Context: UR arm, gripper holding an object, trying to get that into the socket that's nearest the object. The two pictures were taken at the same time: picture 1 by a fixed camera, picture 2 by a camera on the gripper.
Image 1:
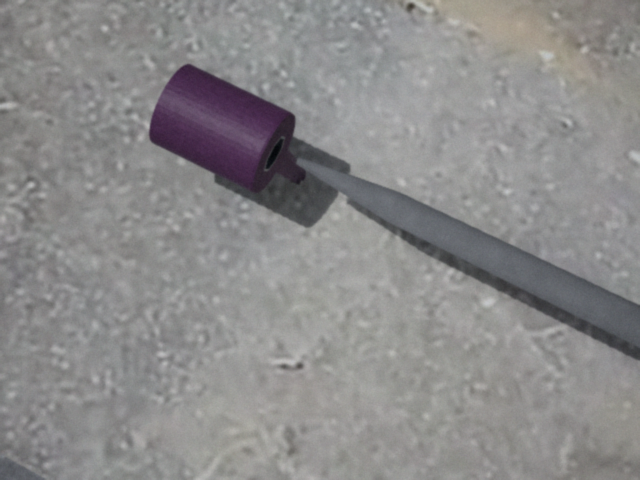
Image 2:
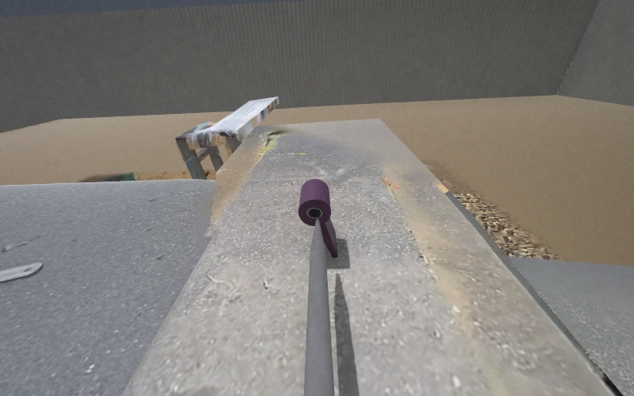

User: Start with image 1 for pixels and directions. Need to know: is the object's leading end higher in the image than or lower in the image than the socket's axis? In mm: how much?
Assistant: 1.0 mm higher

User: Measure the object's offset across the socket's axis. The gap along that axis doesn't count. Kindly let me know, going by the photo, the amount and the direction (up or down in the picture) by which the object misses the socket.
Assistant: Up, 1.0 mm

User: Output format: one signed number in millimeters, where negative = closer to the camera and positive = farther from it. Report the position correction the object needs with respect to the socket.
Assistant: -2.4

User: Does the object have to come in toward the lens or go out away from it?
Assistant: in
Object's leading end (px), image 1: [297, 160]
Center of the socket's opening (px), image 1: [274, 153]
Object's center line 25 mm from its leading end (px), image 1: [392, 206]
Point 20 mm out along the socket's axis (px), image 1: [350, 190]
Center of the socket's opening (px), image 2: [314, 213]
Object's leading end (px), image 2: [317, 220]
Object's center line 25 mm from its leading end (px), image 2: [317, 248]
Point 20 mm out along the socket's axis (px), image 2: [314, 233]
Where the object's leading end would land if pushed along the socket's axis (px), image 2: [317, 215]
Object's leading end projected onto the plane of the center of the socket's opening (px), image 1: [278, 151]

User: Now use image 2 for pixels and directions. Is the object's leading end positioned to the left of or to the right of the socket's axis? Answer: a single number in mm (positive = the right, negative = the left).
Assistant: 1.9

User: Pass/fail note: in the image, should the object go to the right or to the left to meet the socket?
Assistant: To the left
